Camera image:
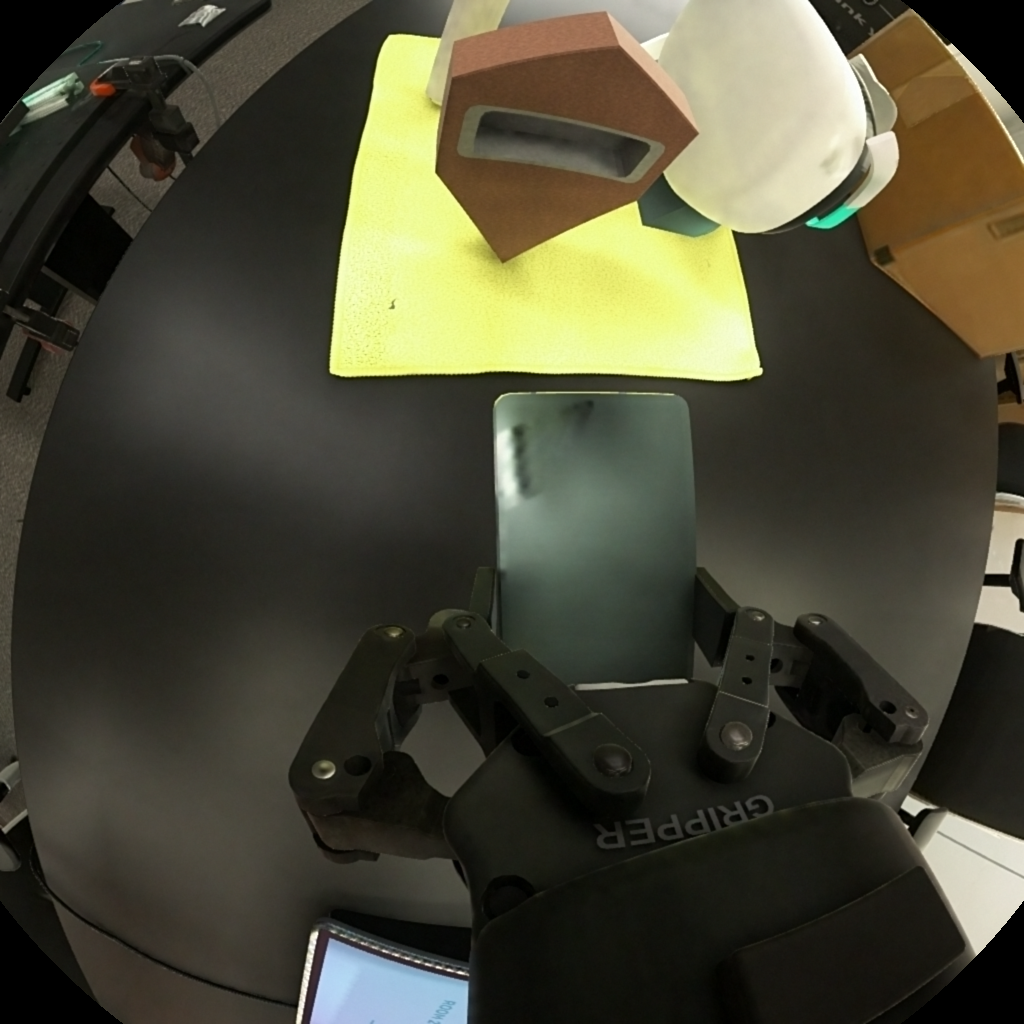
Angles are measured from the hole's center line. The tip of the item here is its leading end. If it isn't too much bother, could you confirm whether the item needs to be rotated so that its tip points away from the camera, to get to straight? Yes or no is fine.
No
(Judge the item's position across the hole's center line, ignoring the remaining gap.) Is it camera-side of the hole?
No.
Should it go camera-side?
Yes.
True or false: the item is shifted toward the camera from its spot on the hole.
False
